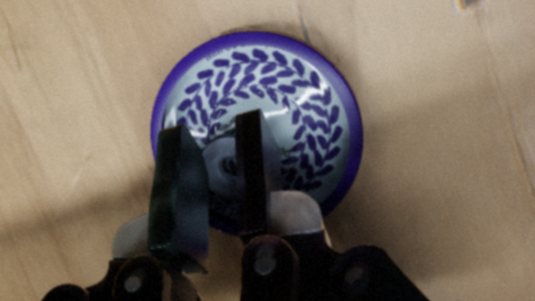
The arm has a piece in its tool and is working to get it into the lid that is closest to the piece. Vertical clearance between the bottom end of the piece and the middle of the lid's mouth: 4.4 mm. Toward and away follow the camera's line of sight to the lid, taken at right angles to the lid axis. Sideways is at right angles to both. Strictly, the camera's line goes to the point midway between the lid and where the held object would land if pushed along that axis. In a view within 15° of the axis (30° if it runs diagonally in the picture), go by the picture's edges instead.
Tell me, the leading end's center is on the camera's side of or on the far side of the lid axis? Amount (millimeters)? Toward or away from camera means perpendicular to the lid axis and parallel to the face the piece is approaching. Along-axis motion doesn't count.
far side, 8 mm
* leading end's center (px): [233, 165]
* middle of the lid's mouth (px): [252, 141]
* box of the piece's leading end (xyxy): [200, 133, 267, 196]
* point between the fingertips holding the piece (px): [221, 140]
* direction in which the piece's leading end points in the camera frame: [0.20, -0.33, 0.92]
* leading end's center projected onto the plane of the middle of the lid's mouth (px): [235, 161]
